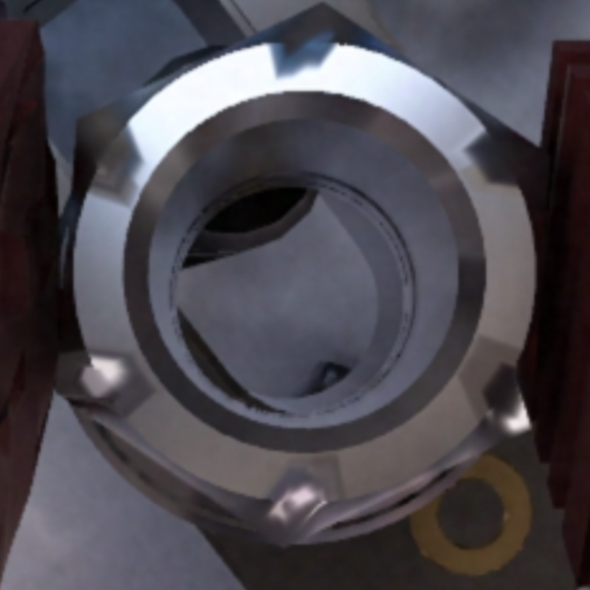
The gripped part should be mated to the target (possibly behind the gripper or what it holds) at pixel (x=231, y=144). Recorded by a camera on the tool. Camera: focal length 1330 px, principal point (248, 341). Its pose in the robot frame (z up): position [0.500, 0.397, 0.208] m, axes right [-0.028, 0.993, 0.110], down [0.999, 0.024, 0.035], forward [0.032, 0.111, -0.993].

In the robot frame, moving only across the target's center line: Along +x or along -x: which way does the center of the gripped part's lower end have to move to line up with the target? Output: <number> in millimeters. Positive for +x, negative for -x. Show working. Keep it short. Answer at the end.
Move right ≈ -3.5 mm, along [-0.03, 1.00, 0.00]
Move toward the bottom of the picture ≈ -10.9 mm, along [1.00, 0.03, 0.00]
x: -3.5 × -0.03 + -10.9 × 1.0 = -10.8 mm
Answer: -10.8
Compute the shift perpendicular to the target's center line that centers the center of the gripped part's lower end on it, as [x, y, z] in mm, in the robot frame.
[-10.7, -3.8, 0.0]
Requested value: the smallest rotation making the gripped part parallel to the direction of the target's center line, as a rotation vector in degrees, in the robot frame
[-7, 3, 0]
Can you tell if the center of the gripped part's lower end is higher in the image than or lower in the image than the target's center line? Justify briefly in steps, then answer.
Bottom at (290, 300), target at (231, 144)
Gap along the axis ≈ 4.7 mm
Pushed straight on, it lands at (280, 300)
Its miss has a component of 155.2 px toward the bottom of the picture
Scale that way ≈ 14.3 px/mm
Offset = 155.2 / 14.3 = 10.9 mm
Answer: Lower
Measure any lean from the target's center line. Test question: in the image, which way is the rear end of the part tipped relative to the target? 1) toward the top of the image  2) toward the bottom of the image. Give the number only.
1
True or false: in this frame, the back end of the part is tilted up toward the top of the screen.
True
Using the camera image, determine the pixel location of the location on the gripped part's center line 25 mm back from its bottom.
(304, 271)
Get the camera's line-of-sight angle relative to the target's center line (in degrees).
9°
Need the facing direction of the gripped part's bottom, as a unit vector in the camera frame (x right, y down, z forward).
[0.00, 0.03, 1.00]
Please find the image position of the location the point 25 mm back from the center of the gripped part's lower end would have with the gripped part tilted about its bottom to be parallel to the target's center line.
(363, 302)
